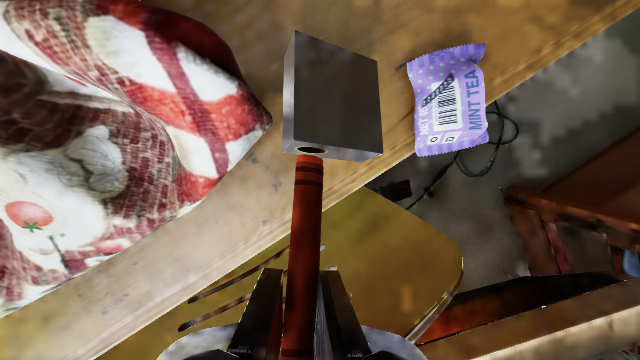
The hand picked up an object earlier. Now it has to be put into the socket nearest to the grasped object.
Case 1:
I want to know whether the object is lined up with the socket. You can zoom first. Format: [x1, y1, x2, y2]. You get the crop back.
[230, 120, 370, 260]
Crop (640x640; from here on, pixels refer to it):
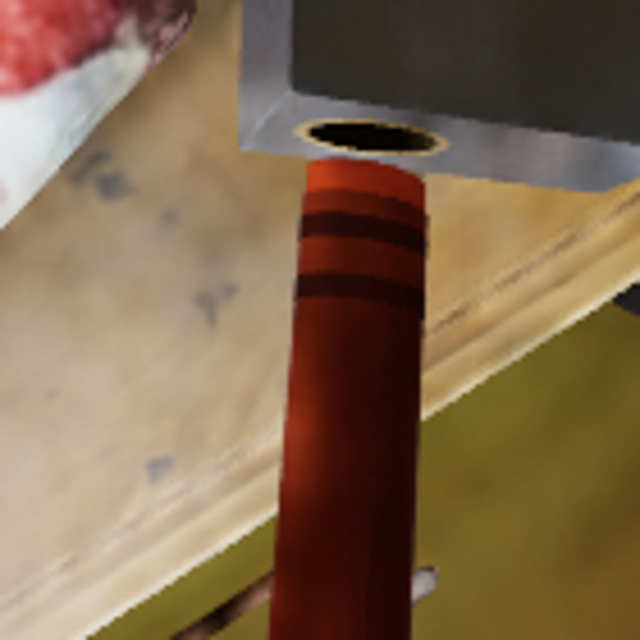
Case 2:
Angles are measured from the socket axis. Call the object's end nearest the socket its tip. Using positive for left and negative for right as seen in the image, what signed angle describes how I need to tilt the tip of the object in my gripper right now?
3°
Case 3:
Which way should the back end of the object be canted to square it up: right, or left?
It should be canted right.
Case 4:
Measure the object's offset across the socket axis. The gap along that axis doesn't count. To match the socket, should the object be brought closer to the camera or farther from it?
Farther
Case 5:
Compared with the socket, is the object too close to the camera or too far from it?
Too close
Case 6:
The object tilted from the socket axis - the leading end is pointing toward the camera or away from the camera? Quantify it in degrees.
5° away
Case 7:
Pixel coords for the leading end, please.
(368, 172)
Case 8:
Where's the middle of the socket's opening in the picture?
(373, 138)
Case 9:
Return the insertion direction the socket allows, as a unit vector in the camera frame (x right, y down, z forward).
[-0.01, -0.98, 0.19]
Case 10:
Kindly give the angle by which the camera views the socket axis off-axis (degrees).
71
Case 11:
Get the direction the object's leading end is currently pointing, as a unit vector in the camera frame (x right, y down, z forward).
[0.04, -0.96, 0.27]
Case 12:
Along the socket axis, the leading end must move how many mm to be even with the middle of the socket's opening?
4 mm
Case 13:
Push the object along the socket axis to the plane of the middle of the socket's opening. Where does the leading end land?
(368, 127)
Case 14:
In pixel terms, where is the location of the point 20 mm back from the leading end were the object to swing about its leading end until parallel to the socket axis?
(369, 398)
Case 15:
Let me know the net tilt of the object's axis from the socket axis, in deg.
6
